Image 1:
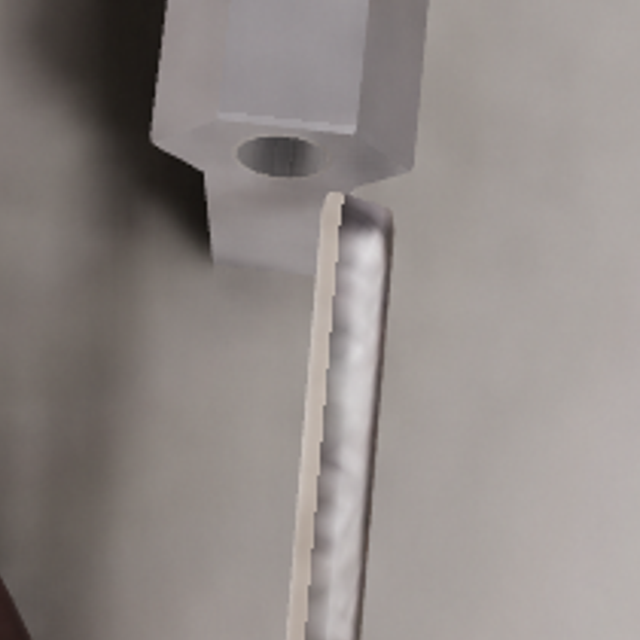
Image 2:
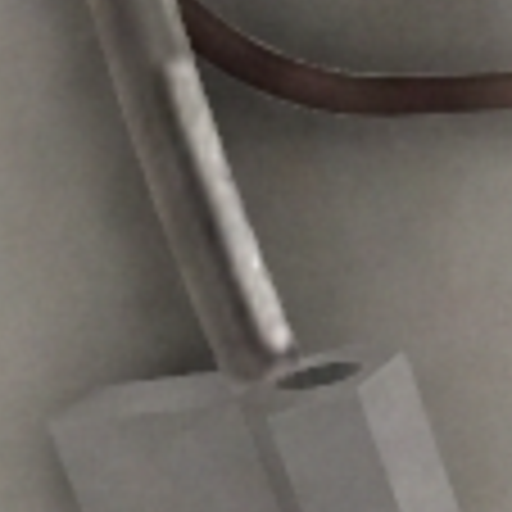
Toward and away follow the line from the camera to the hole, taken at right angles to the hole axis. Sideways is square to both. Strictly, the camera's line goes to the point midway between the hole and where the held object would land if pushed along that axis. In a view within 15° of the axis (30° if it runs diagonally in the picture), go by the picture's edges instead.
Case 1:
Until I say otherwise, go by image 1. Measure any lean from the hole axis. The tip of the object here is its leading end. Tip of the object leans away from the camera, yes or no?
No
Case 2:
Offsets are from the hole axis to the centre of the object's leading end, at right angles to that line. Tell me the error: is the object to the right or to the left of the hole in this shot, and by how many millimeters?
To the right, 6.1 millimeters
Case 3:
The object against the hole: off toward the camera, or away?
away
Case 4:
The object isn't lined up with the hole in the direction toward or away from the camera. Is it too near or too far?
Too far
